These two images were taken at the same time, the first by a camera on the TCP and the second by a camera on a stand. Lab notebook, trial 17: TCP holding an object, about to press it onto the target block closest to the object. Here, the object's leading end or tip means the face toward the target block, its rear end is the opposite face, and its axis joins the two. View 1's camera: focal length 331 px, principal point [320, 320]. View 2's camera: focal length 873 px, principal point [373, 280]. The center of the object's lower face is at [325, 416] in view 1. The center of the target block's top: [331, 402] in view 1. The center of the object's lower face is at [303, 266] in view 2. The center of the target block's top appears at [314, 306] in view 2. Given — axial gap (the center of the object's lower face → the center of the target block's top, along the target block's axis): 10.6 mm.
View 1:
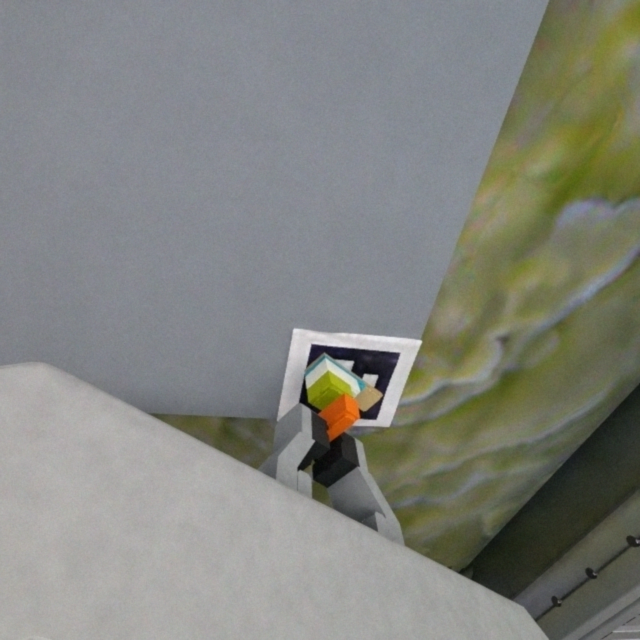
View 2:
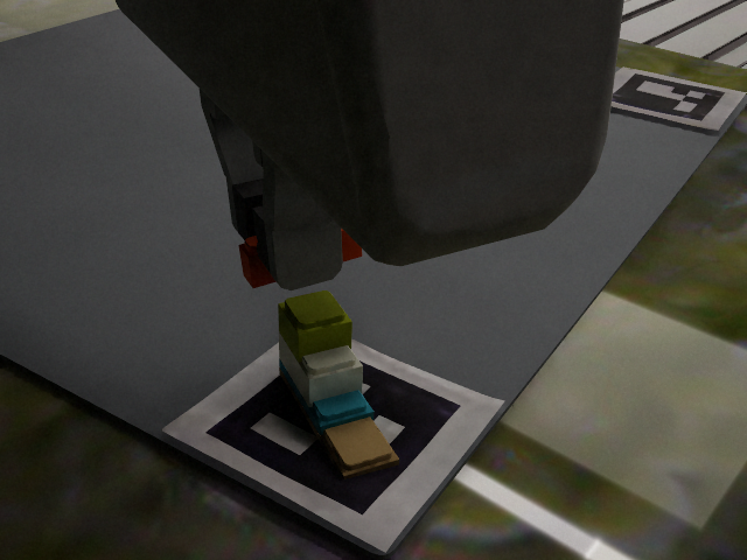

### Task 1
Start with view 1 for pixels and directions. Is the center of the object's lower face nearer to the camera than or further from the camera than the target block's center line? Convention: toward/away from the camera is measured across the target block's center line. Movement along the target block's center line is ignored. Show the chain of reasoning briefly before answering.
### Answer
View 1: leading end at [325, 416], target block at [331, 402]
View 2: leading end at [303, 266], target block at [314, 306]
Let g be the gap along the axis, d the offset away from view 1's camera, and s the offset to the right in view 1
s ≈ -3.9 mm
In view 1 it looks 5.4 mm out along the axis: 0.69 g + 0.72 d + 0.01 s = 5.4
In view 2 it looks 10.9 mm out along the axis: 0.83 g - 0.54 d - 0.16 s = 10.9
Solving: g = 10.7 mm, d = -2.7 mm
=> nearer

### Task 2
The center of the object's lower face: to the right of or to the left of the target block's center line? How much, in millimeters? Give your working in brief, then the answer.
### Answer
Leading end at [325, 416], target block at [331, 402]
Gap along the axis ≈ 10.6 mm
Pushed straight on, it lands at [323, 400]
Its miss has a component of 8.3 px to the left
Scale that way ≈ 2.1 px/mm
Offset = 8.3 / 2.1 = 4.0 mm
=> left, 4.0 mm

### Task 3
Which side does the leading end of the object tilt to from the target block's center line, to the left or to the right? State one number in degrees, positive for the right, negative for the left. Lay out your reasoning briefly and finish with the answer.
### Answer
Leading end at [325, 416]
10 mm back along its center line: [326, 434]
If it were straight, that would be at [329, 434]
The difference has a component of 2.4 px to the left
At about 2.38 px/mm, that's 2.4 / 2.38 = 1.0 mm
Its rear end leans asin(1.0 / 10) = 6° that way, so its leading end points to the right
=> 6

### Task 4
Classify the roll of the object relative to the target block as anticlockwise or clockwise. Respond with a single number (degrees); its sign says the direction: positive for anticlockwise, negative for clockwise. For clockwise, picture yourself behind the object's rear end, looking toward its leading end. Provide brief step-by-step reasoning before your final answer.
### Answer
Across its leading end, its midline runs from [319, 412] to [332, 420]
Matched to the target block, that would run from [319, 412] to [332, 421]
So it's rolled about 1° anticlockwise
=> 1

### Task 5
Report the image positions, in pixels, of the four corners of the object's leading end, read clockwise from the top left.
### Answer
[296, 431], [344, 392], [357, 401], [309, 439]

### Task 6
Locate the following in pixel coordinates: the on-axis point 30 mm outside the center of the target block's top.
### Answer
[342, 455]

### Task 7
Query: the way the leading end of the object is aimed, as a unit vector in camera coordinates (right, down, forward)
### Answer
[-0.02, -0.51, 0.86]

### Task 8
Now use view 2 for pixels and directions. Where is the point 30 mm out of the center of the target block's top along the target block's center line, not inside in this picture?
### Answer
[315, 209]

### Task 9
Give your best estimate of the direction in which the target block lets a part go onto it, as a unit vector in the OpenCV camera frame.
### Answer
[-0.04, 0.85, 0.53]

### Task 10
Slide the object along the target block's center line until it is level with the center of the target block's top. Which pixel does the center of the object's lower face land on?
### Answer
[303, 298]
